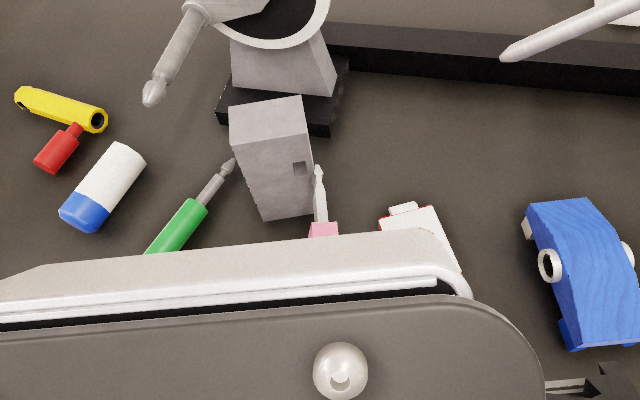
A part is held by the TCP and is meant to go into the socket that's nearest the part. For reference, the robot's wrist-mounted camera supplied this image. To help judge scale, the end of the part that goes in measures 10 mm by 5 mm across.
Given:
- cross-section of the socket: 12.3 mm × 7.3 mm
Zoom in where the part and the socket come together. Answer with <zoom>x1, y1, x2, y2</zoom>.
<zoom>270, 150, 370, 250</zoom>
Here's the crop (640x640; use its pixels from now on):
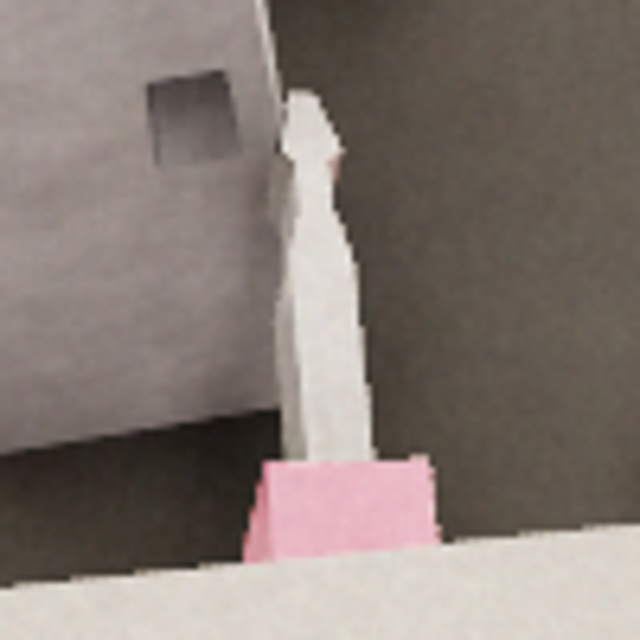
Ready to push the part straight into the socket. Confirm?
Not yet. Swing the part's back end 3.2° right, pivoting on its leading end. Twist it 12.6° counterclockwise, as seen from its back end. Shift the part 8.5 mm left. Then push it straight in.
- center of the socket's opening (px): (190, 121)
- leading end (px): (296, 115)
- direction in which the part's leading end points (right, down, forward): [-0.08, -0.86, 0.50]
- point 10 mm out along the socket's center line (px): (204, 224)
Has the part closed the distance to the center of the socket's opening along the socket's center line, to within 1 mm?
yes
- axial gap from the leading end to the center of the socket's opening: 0.5 mm
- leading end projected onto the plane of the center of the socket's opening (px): (295, 109)
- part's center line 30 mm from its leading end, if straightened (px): (348, 438)
